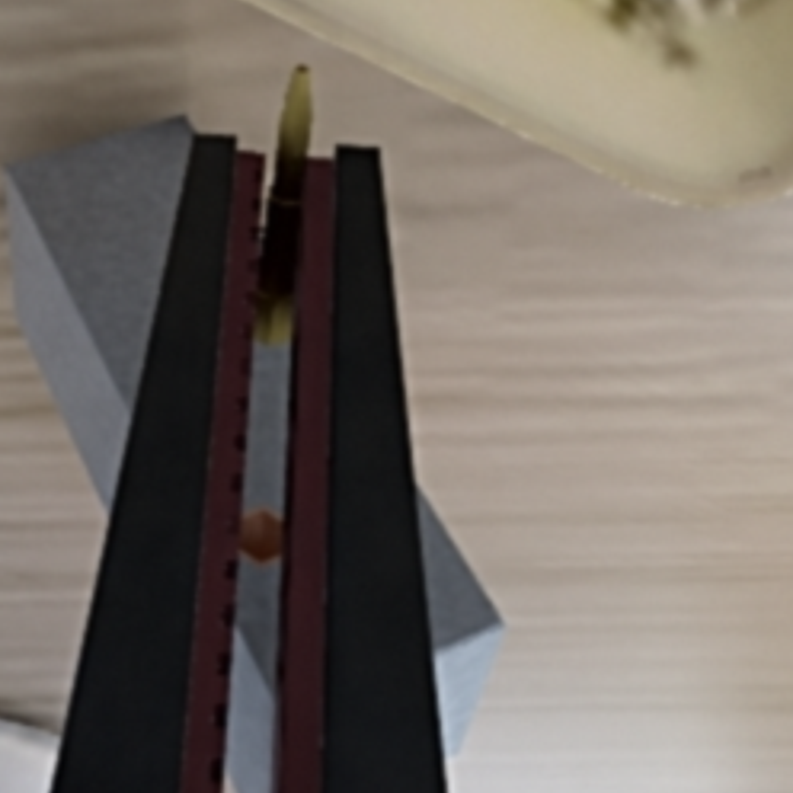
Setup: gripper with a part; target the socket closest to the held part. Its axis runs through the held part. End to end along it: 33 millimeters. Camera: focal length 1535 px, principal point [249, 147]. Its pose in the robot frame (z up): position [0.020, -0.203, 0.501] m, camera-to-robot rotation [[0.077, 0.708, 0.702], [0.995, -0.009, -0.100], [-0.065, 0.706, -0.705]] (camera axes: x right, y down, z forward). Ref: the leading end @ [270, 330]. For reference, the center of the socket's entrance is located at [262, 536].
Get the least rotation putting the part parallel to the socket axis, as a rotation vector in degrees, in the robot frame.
[2, 16, 1]

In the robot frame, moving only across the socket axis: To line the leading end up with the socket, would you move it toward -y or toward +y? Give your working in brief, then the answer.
Move to the right ≈ 2.1 mm, along [0.14, 0.99, 0.05]
Move away from the viewer ≈ -7.3 mm, along [0.01, 0.05, -1.00]
y: 2.1 × 0.99 + -7.3 × 0.05 = 1.7 mm
Final answer: +y

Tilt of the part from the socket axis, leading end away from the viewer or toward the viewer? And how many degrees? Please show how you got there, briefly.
If it were straight, the part would be seen about 38° from end-on
It's seen about 54° from end-on
Its tail end leans 54 - 38 = 16° away from the viewer, so its leading end points toward the viewer
Final answer: 16 deg toward

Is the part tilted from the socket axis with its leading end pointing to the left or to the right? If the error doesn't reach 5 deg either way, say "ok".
ok

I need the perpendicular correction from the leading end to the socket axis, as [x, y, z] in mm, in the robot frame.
[0.2, 1.8, 7.4]

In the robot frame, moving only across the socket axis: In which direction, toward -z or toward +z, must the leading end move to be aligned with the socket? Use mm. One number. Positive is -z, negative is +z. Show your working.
Move to the right ≈ 2.1 mm, along [0.14, 0.99, 0.05]
Move away from the viewer ≈ -7.3 mm, along [0.01, 0.05, -1.00]
z: 2.1 × 0.05 + -7.3 × -1.0 = 7.4 mm
Final answer: -7.4

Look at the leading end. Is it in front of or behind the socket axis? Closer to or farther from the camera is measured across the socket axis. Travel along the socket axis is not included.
Behind

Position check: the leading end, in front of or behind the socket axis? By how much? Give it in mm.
7.3 mm behind

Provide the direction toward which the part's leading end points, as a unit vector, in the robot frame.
[0.95, -0.15, 0.28]
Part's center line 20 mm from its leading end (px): [289, 177]
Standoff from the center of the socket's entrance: 31.7 mm
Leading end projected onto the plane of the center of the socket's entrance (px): [252, 483]
